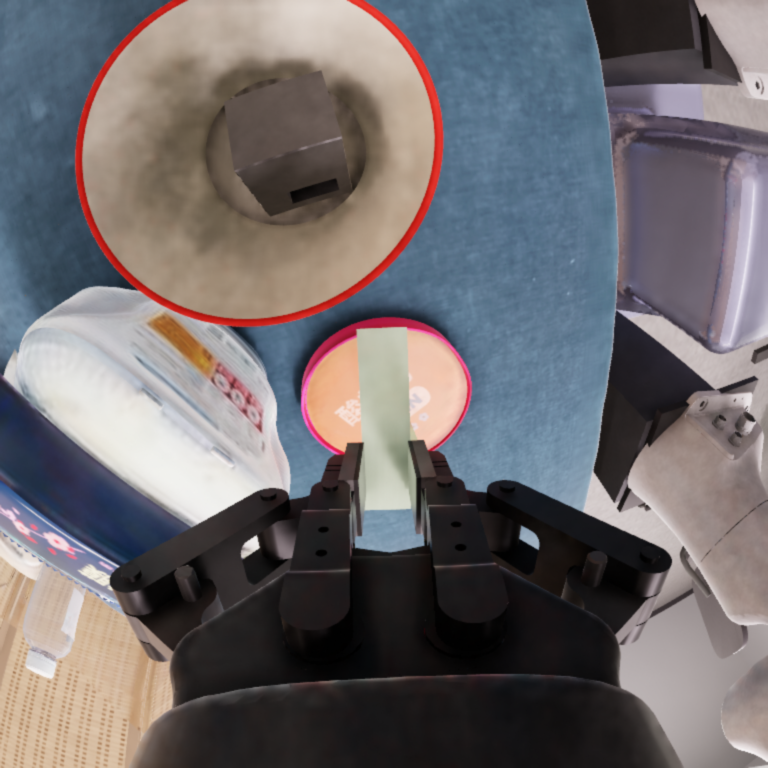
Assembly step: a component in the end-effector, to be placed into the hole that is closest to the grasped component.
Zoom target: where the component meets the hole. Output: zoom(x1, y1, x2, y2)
zoom(80, 40, 510, 470)
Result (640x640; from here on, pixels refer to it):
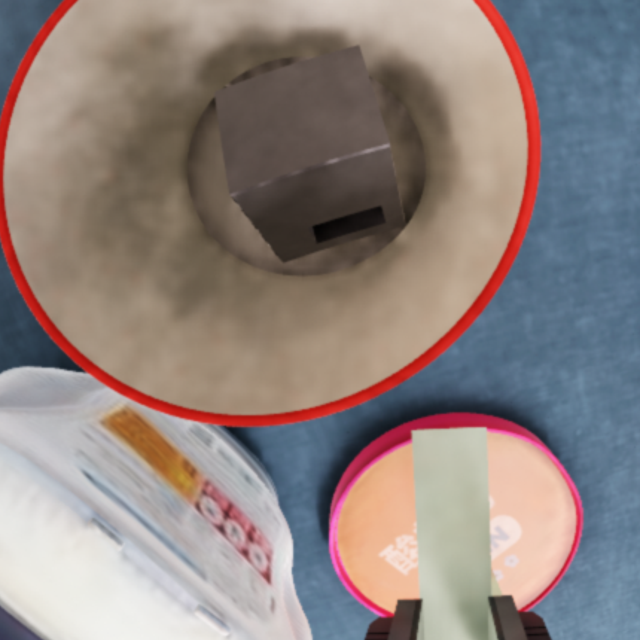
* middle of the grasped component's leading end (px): x=449, y=428
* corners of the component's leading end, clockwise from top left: x=411, y=429, x=486, y=426, x=485, y=427, x=414, y=429
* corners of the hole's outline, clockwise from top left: x=307, y=227, x=381, y=205, x=386, y=223, x=316, y=243
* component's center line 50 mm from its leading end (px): x=457, y=609
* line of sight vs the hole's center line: 62°
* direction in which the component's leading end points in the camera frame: [-0.04, -0.99, -0.14]
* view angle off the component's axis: 90°
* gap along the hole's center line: 66 mm
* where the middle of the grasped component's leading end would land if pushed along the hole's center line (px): x=388, y=212
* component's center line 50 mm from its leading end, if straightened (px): x=498, y=608
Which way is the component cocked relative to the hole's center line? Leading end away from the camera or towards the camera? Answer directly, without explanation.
towards
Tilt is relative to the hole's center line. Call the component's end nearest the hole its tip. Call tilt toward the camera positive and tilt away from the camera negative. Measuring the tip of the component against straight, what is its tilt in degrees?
+7°
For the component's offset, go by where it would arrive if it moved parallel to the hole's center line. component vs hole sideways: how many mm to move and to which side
12 mm, left
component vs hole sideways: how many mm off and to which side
12 mm, right
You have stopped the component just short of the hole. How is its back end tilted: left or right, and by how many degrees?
Left, 13°
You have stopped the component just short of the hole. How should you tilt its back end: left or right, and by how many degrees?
Right, 13°
